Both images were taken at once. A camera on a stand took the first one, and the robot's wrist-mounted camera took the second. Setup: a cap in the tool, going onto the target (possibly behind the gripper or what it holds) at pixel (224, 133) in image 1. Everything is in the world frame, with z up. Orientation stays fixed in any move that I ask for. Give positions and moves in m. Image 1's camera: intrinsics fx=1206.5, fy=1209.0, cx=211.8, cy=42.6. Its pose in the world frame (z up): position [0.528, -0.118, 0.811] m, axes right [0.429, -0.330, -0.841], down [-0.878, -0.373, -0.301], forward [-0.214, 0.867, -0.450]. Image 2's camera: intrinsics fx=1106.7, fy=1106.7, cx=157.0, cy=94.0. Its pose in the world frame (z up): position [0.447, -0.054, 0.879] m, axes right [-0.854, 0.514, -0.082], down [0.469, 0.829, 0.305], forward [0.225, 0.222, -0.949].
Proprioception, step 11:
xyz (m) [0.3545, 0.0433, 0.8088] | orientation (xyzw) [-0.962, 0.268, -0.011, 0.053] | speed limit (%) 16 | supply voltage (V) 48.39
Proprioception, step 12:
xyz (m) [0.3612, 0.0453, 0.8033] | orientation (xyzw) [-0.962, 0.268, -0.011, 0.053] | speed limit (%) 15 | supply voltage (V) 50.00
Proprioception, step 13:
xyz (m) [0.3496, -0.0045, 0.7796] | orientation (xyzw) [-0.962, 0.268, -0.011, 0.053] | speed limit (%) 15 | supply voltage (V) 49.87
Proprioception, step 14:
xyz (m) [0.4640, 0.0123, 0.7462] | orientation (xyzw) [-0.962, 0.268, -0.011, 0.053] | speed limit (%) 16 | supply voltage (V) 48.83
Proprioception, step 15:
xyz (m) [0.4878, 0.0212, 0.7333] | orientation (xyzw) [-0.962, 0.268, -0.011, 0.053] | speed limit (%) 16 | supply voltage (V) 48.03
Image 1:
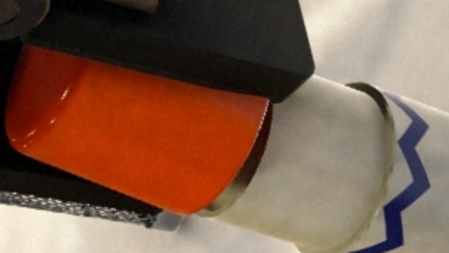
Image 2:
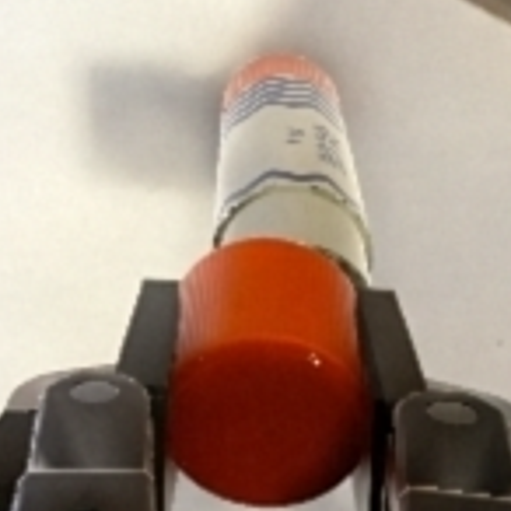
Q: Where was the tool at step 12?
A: [0.3612, 0.0453, 0.8033]
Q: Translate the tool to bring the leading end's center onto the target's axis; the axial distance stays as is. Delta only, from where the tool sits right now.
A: [-0.0030, 0.0040, 0.0000]
